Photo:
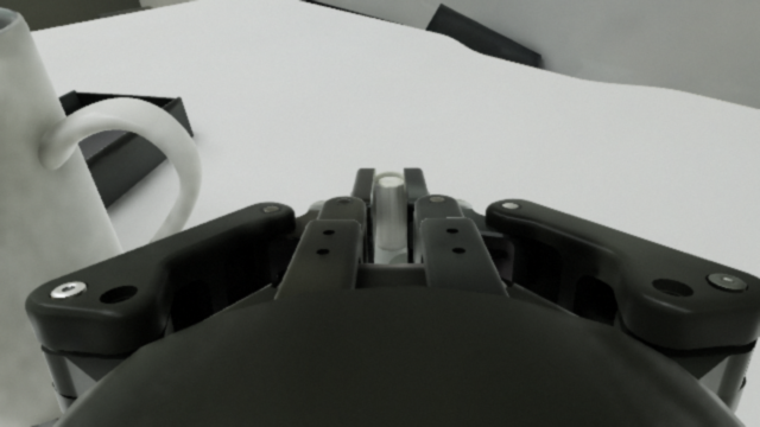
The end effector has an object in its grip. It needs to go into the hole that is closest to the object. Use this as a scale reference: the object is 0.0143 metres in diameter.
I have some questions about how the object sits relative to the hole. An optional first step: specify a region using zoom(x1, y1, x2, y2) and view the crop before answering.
zoom(330, 140, 490, 300)
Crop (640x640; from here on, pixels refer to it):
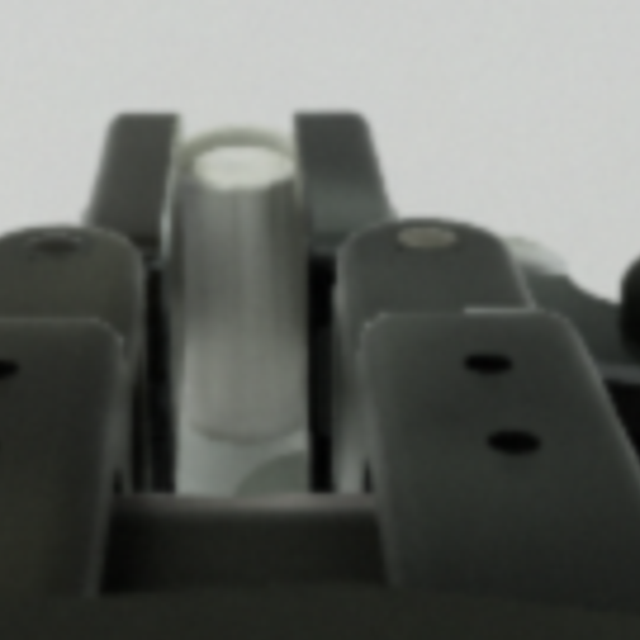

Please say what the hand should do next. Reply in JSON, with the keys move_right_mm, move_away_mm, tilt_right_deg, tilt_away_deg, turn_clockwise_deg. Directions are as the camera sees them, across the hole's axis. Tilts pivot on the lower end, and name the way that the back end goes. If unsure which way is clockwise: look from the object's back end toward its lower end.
{"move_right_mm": 7.2, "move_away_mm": -2.5, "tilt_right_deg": 0, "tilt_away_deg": -6, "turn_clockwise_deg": 0}

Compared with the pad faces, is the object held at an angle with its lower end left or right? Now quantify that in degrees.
Right, 1°
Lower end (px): (247, 404)
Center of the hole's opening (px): (320, 510)
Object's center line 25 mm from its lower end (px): (239, 181)
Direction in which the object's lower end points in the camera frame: [0.04, 0.85, 0.52]
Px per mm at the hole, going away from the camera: 6.8
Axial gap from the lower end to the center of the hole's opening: 12.3 mm
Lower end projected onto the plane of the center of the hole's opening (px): (250, 494)
